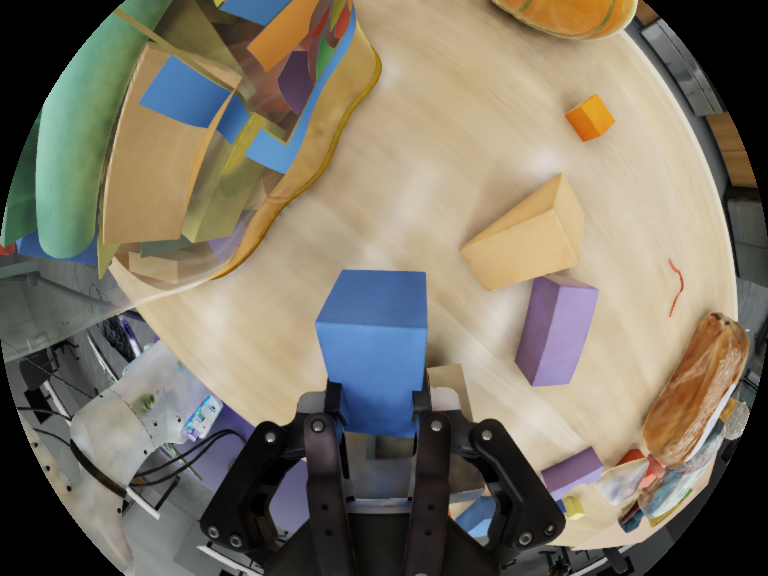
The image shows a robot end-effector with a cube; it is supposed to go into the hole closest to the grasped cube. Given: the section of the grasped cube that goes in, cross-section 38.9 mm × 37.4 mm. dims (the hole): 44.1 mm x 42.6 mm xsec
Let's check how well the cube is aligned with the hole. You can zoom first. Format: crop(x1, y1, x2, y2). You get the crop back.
crop(290, 230, 570, 510)
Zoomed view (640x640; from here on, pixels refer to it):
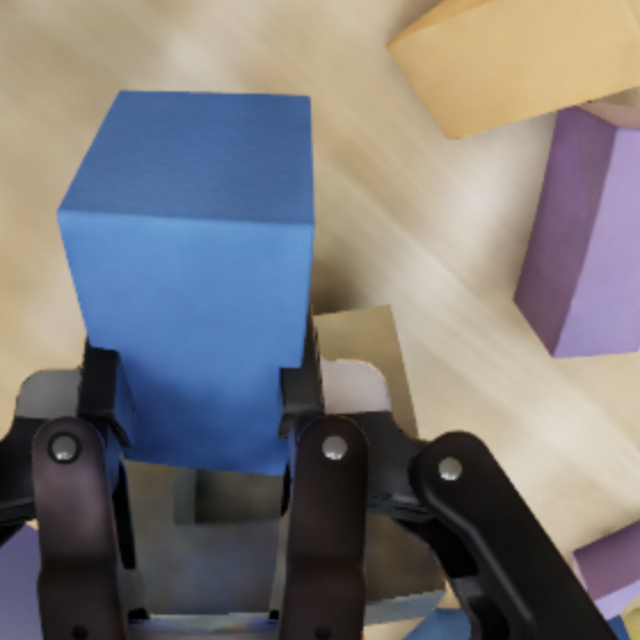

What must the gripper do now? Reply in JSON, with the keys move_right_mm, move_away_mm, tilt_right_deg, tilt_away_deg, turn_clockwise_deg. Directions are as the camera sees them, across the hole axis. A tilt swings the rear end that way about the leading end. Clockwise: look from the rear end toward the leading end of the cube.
{"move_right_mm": 5.9, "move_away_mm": -6.5, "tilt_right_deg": -10, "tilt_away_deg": -1, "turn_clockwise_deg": -6}

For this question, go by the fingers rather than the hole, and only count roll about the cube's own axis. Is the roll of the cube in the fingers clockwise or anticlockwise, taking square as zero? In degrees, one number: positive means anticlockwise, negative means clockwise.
-7

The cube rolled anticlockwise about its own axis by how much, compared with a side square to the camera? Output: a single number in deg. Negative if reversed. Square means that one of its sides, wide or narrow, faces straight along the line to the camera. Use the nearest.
-10

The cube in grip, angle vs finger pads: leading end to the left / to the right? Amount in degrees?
1° right
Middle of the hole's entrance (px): (255, 444)
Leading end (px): (213, 402)
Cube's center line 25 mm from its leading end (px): (209, 340)
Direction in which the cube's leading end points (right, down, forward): [0.04, 0.85, 0.52]
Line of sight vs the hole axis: 26°
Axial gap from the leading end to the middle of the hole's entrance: 17 mm
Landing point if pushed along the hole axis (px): (226, 432)
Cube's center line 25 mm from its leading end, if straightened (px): (190, 348)
